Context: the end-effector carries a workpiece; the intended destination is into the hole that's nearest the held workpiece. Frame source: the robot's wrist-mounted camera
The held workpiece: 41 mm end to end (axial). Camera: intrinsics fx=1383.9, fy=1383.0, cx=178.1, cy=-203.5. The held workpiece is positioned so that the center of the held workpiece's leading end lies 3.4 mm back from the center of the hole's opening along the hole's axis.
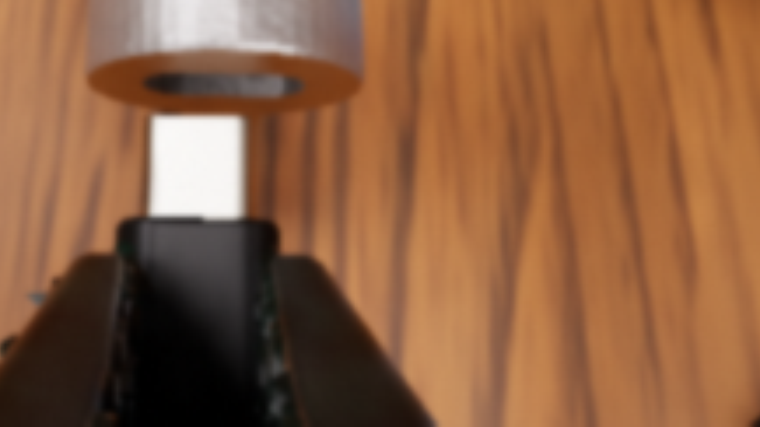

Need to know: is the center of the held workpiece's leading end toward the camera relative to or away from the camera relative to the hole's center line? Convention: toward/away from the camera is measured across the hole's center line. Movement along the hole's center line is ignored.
toward
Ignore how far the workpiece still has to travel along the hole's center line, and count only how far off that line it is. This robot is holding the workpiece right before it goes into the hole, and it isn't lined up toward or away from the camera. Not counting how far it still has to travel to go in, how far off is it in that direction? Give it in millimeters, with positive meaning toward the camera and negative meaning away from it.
+3 mm
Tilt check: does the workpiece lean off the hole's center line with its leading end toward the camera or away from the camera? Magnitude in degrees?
toward, 2°
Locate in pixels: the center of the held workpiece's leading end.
(199, 118)
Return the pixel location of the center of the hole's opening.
(223, 85)
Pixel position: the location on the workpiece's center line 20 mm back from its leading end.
(195, 408)
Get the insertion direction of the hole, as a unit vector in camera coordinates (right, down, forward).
[0.02, -0.90, 0.43]
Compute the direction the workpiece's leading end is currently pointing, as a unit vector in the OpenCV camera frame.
[0.02, -0.92, 0.40]
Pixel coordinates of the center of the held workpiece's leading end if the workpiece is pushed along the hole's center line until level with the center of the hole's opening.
(199, 74)
